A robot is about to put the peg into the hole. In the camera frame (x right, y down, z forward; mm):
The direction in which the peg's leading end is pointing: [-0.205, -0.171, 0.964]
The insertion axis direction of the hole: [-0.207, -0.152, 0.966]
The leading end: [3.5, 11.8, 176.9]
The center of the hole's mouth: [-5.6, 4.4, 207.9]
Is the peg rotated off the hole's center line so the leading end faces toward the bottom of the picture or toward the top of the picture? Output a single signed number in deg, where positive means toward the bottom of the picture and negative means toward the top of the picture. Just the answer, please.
-1.1
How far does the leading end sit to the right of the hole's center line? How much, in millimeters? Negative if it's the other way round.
2
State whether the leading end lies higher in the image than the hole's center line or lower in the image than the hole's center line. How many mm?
Lower, 2 mm
